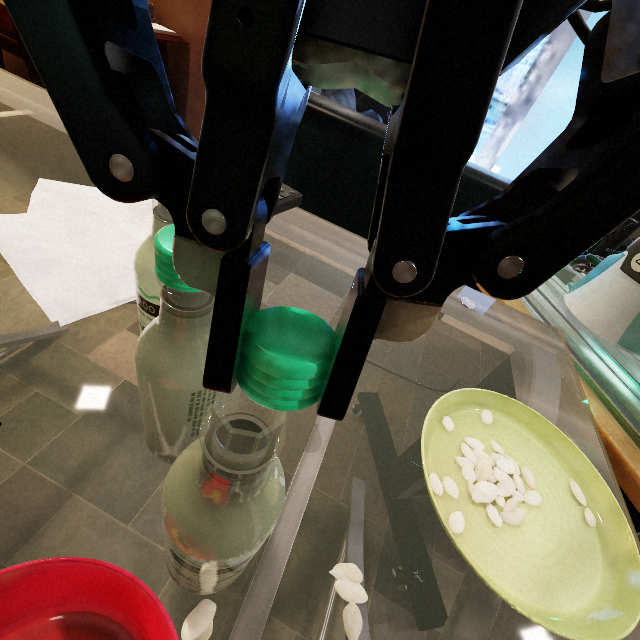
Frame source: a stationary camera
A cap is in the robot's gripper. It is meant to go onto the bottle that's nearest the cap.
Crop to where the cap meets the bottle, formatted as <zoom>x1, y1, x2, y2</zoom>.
<zoom>170, 290, 360, 480</zoom>
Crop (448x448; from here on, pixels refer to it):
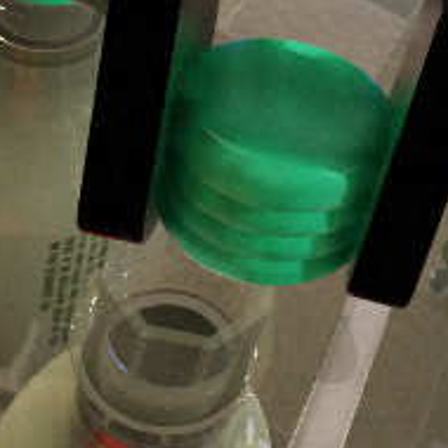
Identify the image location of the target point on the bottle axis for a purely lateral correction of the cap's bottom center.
[198, 252]
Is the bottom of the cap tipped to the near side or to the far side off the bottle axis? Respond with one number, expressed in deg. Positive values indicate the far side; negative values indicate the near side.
-9
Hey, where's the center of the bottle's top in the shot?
[194, 265]
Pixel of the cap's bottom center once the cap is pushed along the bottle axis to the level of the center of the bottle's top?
[259, 217]
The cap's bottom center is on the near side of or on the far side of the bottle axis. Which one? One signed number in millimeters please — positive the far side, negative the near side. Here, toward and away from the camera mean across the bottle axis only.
9.0
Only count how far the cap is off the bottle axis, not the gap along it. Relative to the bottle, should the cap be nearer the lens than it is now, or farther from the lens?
Nearer
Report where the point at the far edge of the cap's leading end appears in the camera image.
[284, 140]
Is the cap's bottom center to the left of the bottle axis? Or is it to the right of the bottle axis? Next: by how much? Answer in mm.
5.5 mm right
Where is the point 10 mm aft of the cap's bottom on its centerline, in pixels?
[278, 143]
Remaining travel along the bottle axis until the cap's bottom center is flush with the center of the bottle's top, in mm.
2.7 mm
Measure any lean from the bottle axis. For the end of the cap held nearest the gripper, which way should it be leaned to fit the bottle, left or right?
right
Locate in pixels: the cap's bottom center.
[264, 205]
